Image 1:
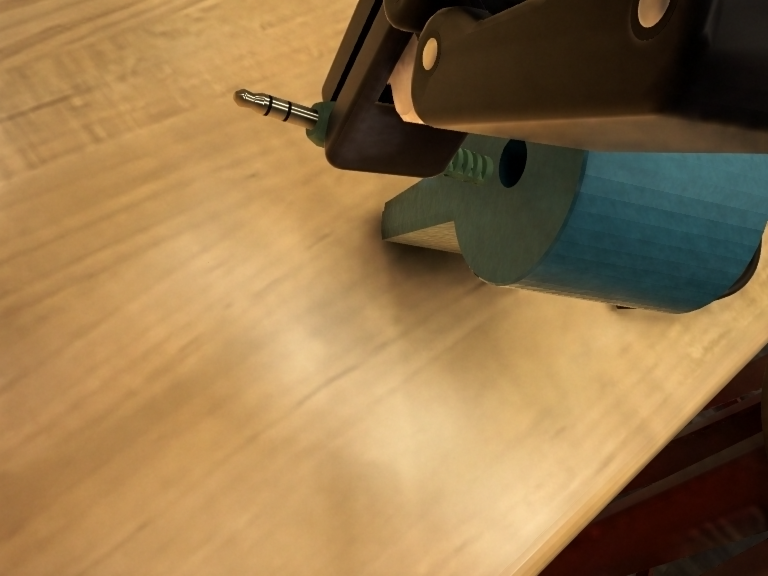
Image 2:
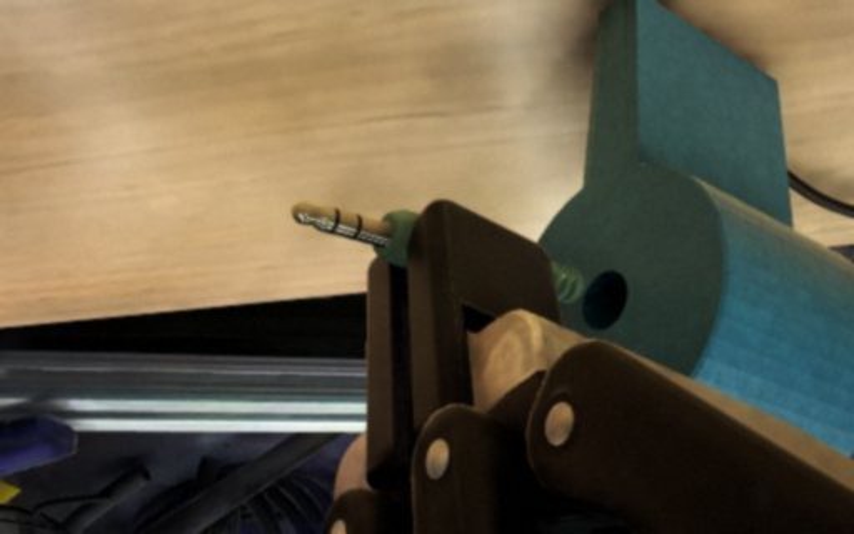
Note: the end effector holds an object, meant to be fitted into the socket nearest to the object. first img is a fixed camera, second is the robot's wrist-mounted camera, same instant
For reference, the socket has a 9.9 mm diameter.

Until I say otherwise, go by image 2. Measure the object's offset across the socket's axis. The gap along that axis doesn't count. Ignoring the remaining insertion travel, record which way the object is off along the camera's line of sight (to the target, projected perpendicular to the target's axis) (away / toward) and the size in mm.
Away, 3 mm
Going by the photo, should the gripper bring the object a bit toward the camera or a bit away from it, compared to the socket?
A bit toward the camera, 3 mm.
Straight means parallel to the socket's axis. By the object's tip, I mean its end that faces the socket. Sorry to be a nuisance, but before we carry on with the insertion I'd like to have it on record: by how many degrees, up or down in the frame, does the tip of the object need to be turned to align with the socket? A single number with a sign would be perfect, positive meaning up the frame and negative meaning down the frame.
-5°
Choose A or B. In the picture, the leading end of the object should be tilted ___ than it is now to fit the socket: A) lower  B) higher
A
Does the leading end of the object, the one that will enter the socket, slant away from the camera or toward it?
away
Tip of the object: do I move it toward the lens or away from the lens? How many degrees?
Toward the lens, 5°
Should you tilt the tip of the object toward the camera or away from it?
toward
